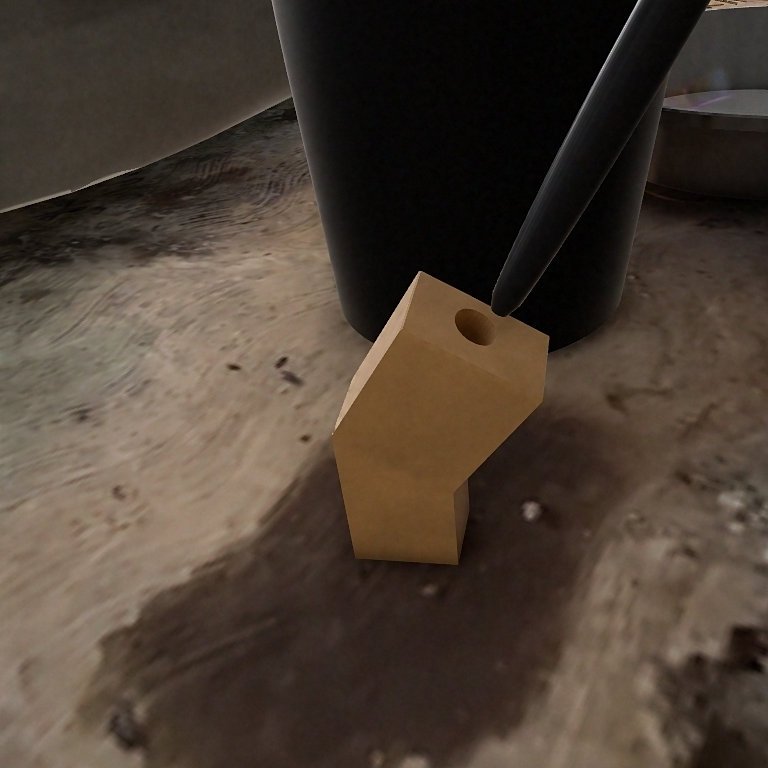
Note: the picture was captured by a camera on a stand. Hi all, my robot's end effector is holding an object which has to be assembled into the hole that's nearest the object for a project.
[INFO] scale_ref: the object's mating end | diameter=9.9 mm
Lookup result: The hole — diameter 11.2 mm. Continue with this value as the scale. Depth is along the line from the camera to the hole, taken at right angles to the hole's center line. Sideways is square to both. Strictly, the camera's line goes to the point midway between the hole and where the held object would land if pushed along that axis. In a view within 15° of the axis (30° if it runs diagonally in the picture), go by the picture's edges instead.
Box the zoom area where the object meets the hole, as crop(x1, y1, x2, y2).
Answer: crop(380, 170, 610, 400)
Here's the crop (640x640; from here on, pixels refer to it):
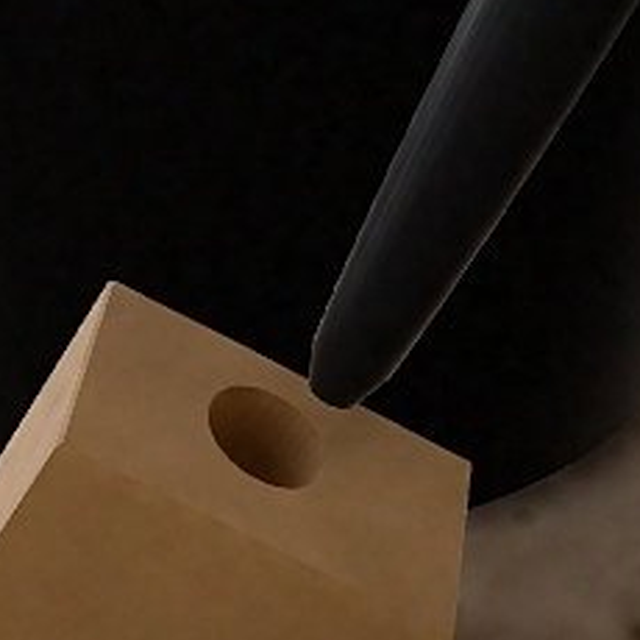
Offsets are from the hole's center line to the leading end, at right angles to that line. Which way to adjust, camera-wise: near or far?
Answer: Far.
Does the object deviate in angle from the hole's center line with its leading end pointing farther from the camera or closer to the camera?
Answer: closer
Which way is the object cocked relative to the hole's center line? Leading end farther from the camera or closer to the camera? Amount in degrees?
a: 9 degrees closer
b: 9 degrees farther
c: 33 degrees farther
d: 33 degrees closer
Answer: a
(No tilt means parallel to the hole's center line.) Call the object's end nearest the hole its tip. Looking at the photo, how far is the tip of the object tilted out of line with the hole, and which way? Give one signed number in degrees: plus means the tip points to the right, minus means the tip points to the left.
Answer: 8°
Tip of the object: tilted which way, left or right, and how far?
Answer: 8° to the right
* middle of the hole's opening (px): (267, 436)
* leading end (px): (331, 393)
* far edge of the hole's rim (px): (291, 404)
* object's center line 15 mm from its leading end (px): (419, 238)
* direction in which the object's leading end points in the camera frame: [-0.36, 0.73, 0.58]
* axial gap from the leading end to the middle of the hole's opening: 8.8 mm
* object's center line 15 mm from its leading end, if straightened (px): (431, 264)
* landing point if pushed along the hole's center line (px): (278, 461)
